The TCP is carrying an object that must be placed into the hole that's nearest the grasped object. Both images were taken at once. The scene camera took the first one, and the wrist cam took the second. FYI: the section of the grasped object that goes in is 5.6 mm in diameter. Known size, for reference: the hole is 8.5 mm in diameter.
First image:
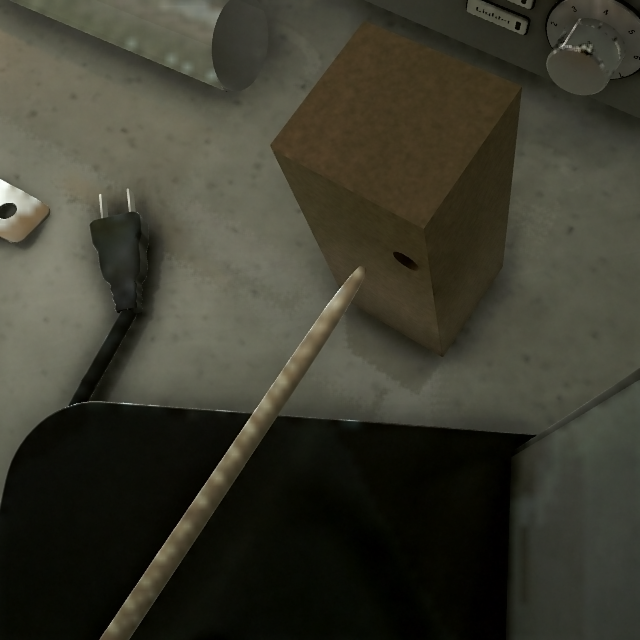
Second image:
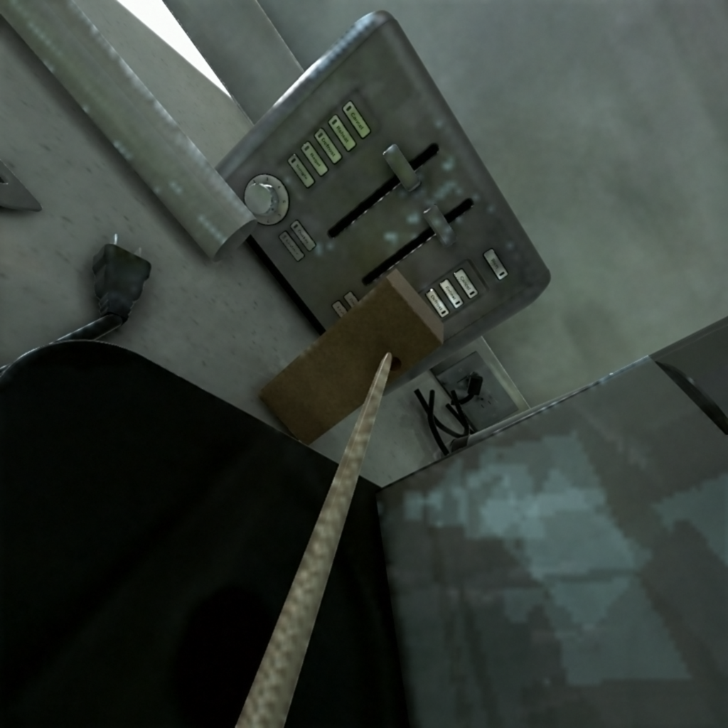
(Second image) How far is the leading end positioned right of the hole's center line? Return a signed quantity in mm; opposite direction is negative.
-4.4
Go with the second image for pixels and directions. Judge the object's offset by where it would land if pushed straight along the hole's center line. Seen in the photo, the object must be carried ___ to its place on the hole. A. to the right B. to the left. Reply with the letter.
A
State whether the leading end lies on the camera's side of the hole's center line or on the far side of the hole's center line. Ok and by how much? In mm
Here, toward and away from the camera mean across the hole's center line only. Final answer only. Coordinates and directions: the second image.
7.5 mm to the camera's side
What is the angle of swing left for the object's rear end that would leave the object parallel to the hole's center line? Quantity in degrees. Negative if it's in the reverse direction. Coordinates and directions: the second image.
2
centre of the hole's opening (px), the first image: (405, 261)
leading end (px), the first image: (364, 267)
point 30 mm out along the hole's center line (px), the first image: (344, 349)
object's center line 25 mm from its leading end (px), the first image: (313, 342)
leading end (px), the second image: (389, 354)
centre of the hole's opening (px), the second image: (393, 363)
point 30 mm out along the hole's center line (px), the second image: (386, 384)
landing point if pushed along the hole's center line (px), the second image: (391, 349)
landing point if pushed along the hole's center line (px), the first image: (381, 242)
